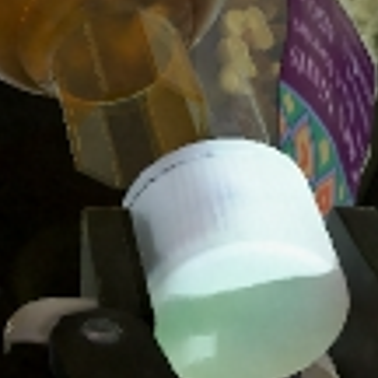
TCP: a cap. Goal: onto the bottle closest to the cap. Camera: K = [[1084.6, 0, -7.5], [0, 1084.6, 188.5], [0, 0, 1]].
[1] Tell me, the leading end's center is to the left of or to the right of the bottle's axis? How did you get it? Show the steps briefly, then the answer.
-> Leading end at (214, 214), bottle at (139, 135)
Gap along the axis ≈ 22.2 mm
Pushed straight on, it lands at (183, 127)
Its miss has a component of 44.5 px to the right
Scale that way ≈ 5.78 px/mm
Offset = 44.5 / 5.78 = 7.7 mm
Answer: right

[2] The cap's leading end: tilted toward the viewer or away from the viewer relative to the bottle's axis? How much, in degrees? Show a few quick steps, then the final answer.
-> Leading end at (214, 214)
20 mm back along its center line: (232, 304)
If it were straight, that would be at (247, 308)
The difference has a component of 7.5 px toward the viewer
At about 4.32 px/mm, that's 7.5 / 4.32 = 1.7 mm
Its back end leans asin(1.7 / 20) = 5° that way, so its leading end points away from the viewer
Answer: 5° away

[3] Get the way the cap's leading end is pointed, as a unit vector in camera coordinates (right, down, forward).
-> [0.03, -0.64, 0.77]

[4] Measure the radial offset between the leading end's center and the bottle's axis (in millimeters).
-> 7.8
